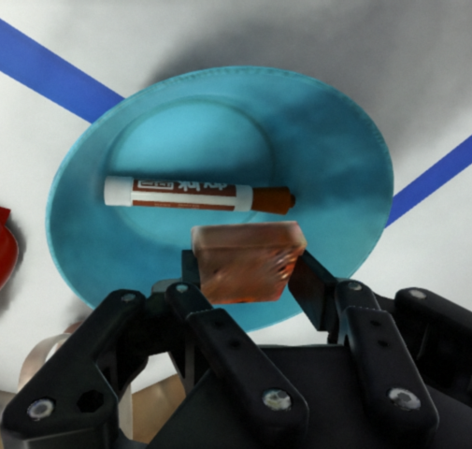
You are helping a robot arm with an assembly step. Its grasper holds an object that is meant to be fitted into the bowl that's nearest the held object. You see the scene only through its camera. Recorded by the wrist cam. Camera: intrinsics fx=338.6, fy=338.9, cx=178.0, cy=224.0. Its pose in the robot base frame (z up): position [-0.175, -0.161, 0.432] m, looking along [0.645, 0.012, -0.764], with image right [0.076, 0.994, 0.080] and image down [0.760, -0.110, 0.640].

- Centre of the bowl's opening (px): x=219, y=245
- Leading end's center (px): x=239, y=254
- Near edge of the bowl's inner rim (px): x=171, y=85
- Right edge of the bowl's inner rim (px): x=388, y=200
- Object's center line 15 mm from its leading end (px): x=245, y=277
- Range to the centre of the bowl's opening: 18.0 cm
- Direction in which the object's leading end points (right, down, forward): [-0.05, -0.67, 0.74]

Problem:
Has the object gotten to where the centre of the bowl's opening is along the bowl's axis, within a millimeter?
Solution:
No
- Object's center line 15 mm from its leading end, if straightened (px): x=246, y=276
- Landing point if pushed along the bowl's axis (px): x=236, y=245

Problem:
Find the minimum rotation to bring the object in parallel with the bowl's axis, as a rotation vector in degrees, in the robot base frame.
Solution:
[-2, -2, 0]

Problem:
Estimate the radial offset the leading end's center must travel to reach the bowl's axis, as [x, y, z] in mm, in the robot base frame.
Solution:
[-1.1, -8.9, 0.0]

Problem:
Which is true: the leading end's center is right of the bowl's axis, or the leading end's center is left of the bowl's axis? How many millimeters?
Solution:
Right, 8.5 mm

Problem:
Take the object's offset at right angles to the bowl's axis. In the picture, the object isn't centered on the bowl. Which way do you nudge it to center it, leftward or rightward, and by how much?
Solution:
Leftward, 8.5 mm

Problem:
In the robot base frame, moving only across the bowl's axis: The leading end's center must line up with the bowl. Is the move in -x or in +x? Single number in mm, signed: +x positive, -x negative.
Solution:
-1.1

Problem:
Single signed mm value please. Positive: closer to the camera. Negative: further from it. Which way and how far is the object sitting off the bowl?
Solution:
-3.0

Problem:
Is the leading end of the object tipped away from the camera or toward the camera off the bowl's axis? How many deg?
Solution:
Toward, 1.4°

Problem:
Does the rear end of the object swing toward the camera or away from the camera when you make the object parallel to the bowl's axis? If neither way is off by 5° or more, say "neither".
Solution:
neither

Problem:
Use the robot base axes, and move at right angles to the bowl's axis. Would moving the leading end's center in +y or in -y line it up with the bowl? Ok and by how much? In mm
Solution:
-y, 8.9 mm
